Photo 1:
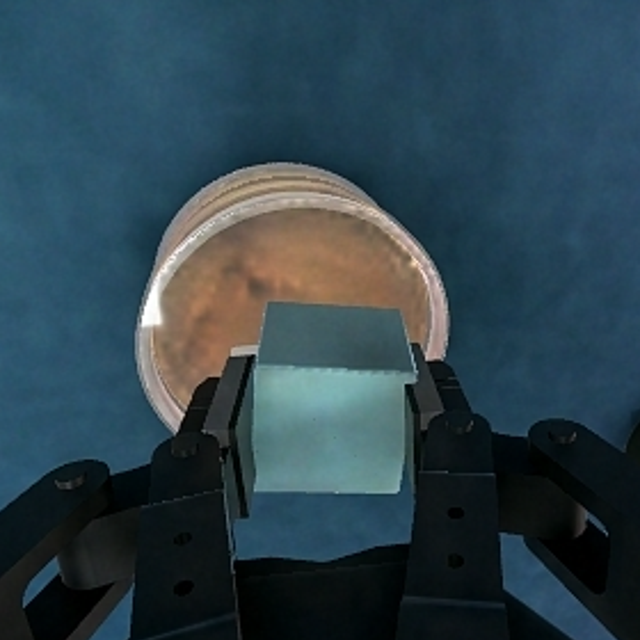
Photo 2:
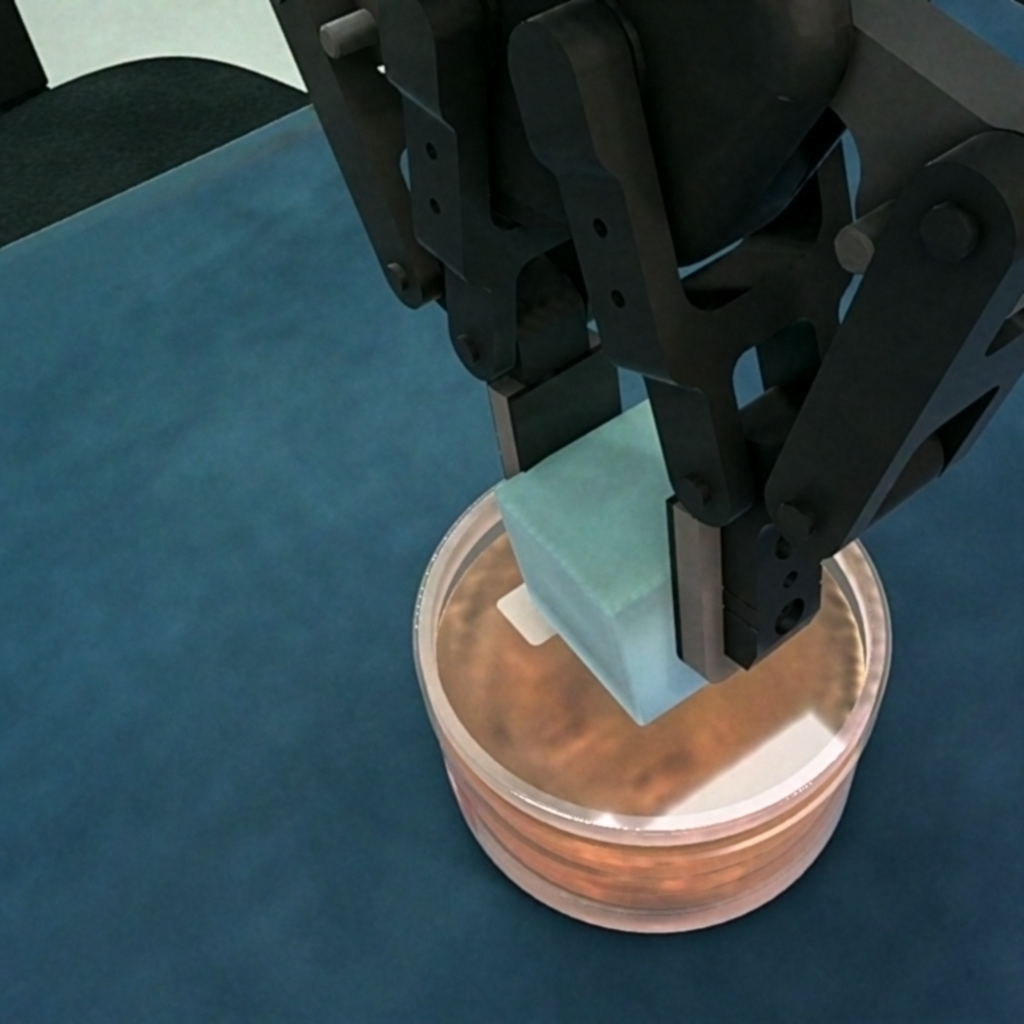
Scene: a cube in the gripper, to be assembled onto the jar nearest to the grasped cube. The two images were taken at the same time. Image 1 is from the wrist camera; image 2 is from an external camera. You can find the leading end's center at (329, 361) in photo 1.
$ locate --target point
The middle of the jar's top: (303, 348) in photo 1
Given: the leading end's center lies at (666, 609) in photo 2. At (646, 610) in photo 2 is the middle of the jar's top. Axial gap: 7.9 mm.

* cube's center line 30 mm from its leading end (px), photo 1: (331, 432)
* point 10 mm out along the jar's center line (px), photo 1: (308, 366)
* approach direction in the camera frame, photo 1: [-0.26, -0.39, 0.88]
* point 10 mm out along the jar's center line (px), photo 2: (646, 579)
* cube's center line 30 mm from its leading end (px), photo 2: (640, 493)
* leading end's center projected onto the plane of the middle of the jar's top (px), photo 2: (665, 633)
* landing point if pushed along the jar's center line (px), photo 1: (324, 348)

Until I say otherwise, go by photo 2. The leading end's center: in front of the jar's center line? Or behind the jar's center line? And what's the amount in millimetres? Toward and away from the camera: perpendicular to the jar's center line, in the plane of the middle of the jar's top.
in front, 4.9 mm

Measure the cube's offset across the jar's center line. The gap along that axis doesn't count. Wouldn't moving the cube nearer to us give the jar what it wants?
No

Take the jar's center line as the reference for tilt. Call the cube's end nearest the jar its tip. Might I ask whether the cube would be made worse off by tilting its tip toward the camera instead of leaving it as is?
Yes

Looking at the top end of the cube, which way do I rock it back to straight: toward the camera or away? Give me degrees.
Toward the camera, 4.7°

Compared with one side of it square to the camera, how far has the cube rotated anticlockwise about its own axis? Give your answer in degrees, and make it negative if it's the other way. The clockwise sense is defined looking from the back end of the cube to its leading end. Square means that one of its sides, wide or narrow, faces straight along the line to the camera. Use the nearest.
26.0

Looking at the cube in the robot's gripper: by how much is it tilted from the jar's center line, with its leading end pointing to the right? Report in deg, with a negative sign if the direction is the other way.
8.9

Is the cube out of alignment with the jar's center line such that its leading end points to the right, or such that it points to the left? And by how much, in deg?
right, 8.9°

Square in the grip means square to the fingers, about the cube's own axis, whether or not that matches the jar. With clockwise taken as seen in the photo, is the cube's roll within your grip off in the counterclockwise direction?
No

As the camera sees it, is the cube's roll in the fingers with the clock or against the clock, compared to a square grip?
with the clock
